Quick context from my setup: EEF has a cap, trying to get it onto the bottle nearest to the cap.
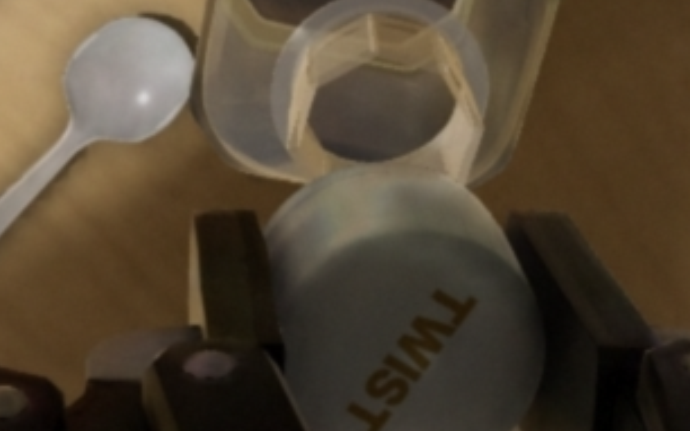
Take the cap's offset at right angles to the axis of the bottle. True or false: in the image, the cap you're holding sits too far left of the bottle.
True
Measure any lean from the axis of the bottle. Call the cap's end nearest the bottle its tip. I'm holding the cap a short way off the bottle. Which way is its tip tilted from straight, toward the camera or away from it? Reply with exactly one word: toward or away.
away
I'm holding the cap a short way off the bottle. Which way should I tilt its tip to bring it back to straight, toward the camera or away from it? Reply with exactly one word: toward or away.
toward
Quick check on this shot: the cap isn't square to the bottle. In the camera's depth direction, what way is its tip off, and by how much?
Away from the camera, 3°
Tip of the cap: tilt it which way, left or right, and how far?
6° to the right
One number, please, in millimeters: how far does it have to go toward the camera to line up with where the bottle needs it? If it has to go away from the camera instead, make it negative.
+8.4 mm
